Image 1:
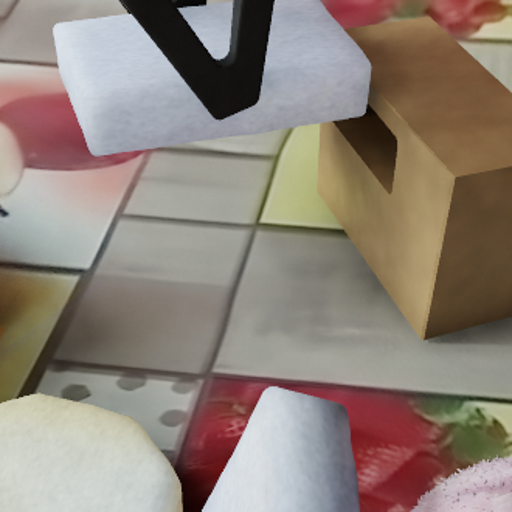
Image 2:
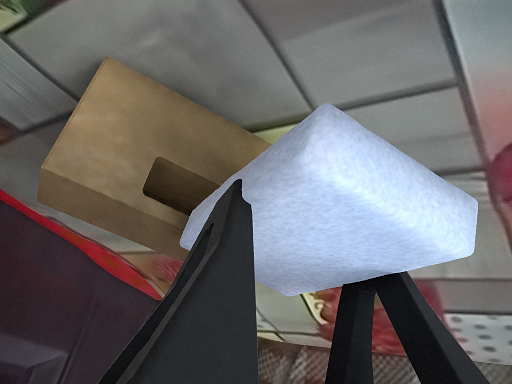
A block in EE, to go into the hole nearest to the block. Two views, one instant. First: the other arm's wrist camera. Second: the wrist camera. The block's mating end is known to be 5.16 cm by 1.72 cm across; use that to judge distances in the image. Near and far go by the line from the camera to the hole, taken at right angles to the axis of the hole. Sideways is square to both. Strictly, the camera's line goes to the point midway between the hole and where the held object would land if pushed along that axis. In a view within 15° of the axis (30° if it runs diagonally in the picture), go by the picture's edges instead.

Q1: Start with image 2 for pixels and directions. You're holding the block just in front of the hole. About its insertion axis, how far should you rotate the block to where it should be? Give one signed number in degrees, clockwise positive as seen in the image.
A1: -2.1°

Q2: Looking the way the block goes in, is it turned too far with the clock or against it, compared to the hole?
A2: With it

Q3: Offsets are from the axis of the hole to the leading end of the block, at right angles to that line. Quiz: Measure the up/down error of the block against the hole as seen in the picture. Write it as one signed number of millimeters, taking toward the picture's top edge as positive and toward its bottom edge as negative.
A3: -20.3 mm

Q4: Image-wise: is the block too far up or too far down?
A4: Too far down

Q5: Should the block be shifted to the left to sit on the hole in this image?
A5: Yes
